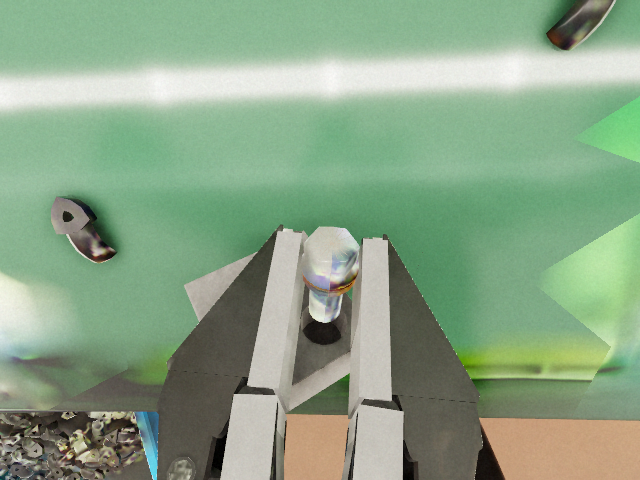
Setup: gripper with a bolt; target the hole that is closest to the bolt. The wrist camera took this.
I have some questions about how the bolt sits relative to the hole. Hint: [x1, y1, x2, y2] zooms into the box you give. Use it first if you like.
[240, 220, 400, 380]
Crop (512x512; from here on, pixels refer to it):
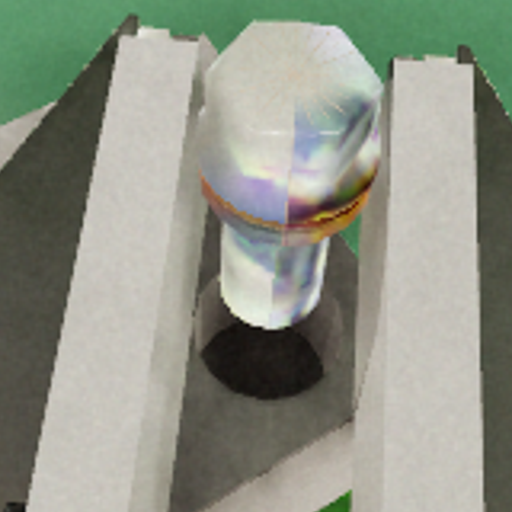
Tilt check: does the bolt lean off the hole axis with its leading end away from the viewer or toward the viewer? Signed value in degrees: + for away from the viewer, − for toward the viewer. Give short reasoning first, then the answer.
If it were straight, the bolt would be seen about 22° from end-on
It's seen about 31° from end-on
Its back end leans 31 - 22 = 9° away from the viewer, so its leading end points toward the viewer
Answer: -9
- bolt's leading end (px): [270, 288]
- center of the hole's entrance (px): [268, 325]
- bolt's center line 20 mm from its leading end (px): [284, 161]
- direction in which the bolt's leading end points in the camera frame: [-0.05, 0.67, 0.74]
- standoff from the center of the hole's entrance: 10.5 mm
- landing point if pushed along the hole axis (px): [264, 327]
